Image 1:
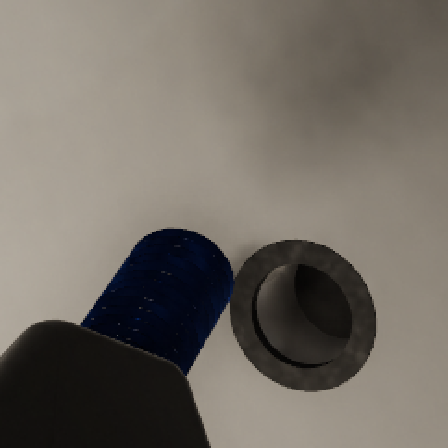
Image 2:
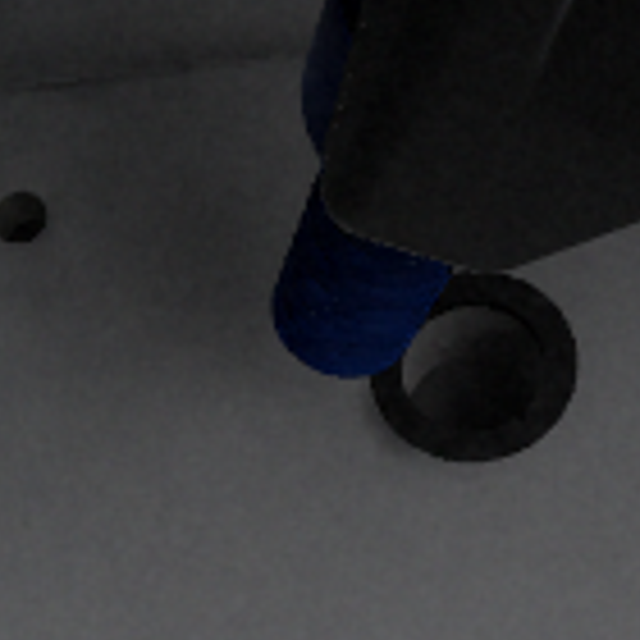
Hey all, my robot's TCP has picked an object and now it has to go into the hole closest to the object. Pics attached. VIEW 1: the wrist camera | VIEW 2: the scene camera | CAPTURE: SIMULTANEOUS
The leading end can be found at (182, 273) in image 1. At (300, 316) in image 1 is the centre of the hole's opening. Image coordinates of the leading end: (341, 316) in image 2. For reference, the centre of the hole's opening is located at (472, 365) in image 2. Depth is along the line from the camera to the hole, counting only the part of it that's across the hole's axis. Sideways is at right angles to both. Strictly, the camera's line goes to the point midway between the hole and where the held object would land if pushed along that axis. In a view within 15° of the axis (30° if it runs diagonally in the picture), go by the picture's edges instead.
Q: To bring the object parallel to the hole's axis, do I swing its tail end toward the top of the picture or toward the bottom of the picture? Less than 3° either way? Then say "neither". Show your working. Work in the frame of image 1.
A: Leading end at (182, 273)
10 mm back along its center line: (139, 341)
If it were straight, that would be at (117, 306)
The difference has a component of 40.7 px toward the bottom of the picture
At about 14.29 px/mm, that's 40.7 / 14.29 = 2.8 mm
Its tail end leans asin(2.8 / 10) = 16° that way, so its leading end points toward the top of the picture
So: up

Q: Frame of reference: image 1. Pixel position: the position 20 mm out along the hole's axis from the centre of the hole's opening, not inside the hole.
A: (190, 388)

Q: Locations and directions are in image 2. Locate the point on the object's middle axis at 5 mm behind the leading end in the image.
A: (362, 273)

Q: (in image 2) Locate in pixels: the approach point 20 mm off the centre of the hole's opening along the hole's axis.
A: (474, 217)

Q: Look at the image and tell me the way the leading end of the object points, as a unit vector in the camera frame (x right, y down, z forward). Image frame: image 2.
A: [-0.10, 0.28, 0.95]

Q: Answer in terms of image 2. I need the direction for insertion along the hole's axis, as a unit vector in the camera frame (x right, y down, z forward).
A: [0.18, 0.23, 0.96]

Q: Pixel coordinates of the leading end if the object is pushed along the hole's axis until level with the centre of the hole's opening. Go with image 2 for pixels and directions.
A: (355, 399)

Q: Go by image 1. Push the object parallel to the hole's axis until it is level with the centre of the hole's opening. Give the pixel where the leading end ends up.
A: (253, 236)
